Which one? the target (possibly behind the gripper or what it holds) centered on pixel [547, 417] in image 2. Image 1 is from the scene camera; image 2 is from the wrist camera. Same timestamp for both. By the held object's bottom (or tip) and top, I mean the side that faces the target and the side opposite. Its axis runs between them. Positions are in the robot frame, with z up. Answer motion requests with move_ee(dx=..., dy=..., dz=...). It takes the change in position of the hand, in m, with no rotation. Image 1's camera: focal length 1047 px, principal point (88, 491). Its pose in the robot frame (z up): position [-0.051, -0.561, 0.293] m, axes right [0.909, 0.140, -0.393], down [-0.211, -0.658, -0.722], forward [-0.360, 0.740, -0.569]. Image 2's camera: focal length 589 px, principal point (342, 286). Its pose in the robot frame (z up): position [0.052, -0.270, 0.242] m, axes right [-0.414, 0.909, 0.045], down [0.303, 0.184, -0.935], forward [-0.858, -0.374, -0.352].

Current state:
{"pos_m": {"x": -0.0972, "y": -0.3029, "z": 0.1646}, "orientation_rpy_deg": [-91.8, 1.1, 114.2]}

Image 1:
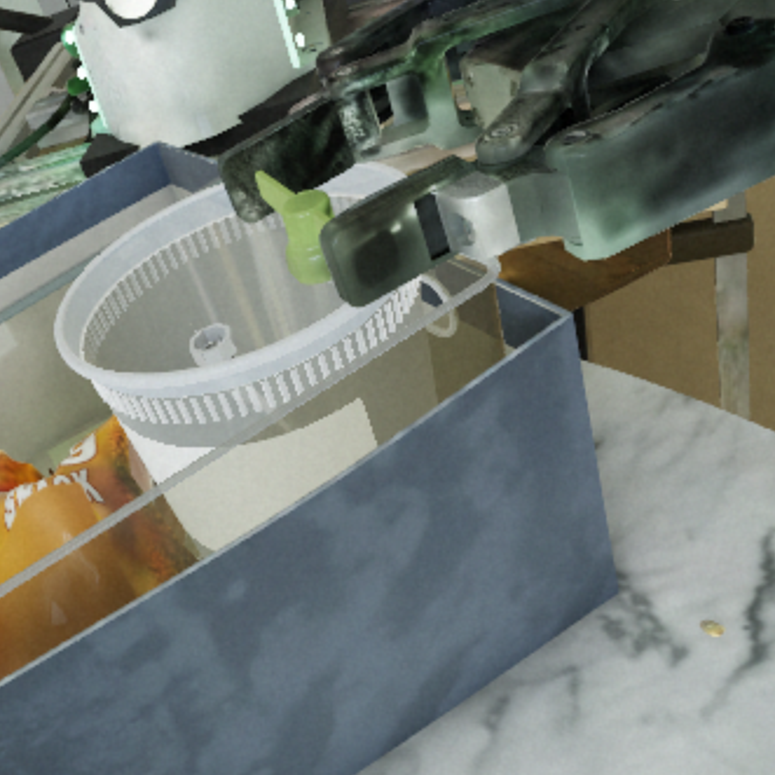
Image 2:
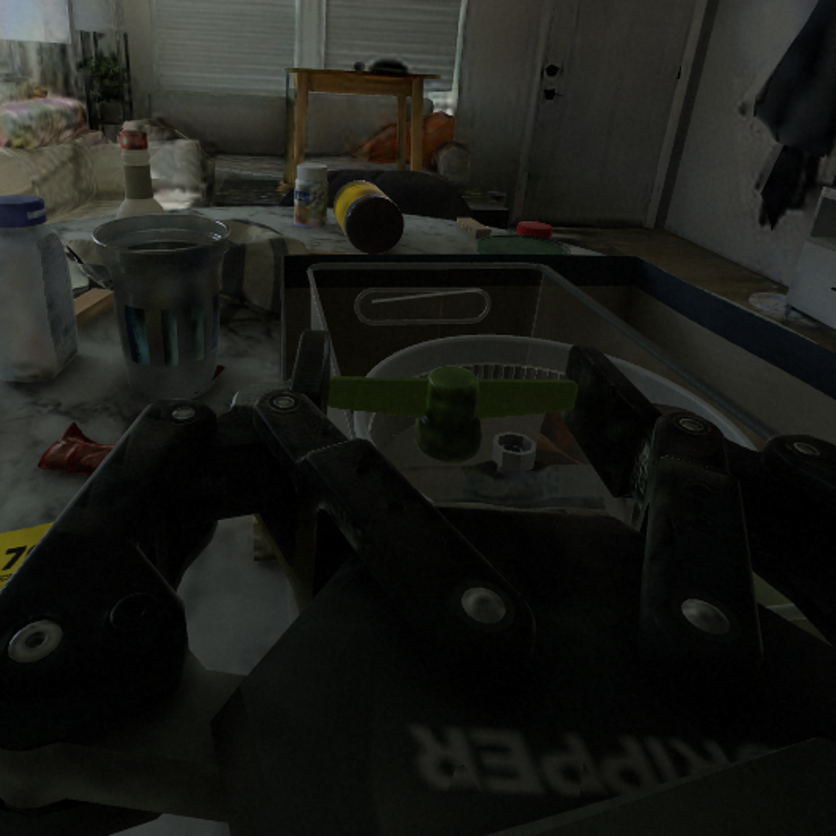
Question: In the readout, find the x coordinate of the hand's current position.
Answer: -0.0972

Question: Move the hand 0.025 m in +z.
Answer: move_ee(dx=0.0000, dy=0.0000, dz=0.0250)

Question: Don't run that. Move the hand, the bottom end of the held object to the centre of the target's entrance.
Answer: move_ee(dx=-0.0287, dy=0.0232, dz=-0.0002)
